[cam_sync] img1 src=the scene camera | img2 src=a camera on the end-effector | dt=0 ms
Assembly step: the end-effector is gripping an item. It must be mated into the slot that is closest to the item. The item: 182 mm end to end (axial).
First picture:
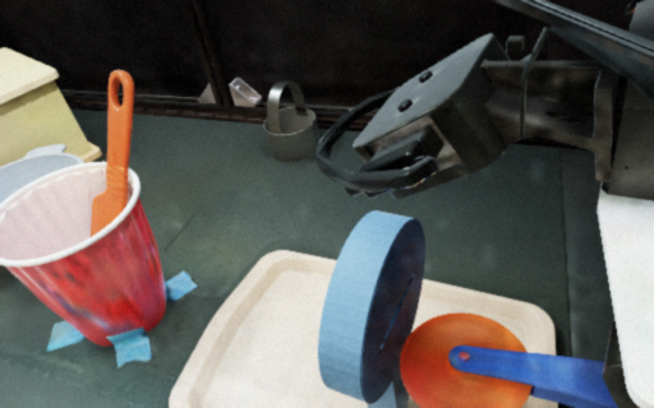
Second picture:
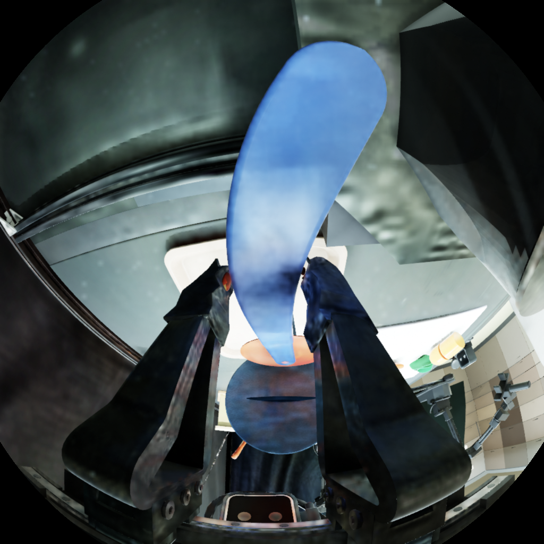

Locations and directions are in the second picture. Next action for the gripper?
Shift the item 2.1 mm left and 26.5 mm down in the image. Then guide it straight in.
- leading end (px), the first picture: [403, 346]
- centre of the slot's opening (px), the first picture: [398, 309]
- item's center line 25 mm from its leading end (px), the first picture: [453, 361]
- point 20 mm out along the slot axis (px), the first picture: [440, 321]
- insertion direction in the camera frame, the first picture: [-0.89, -0.18, 0.41]
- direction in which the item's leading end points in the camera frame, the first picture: [-0.88, -0.16, 0.44]
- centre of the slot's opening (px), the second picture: [282, 399]
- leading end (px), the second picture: [284, 366]
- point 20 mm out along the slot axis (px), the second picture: [282, 393]
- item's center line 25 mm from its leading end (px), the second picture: [285, 355]
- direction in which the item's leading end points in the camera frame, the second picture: [0.03, 0.67, 0.75]
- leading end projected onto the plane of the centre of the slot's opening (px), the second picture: [284, 367]
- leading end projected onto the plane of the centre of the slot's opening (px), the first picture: [399, 345]
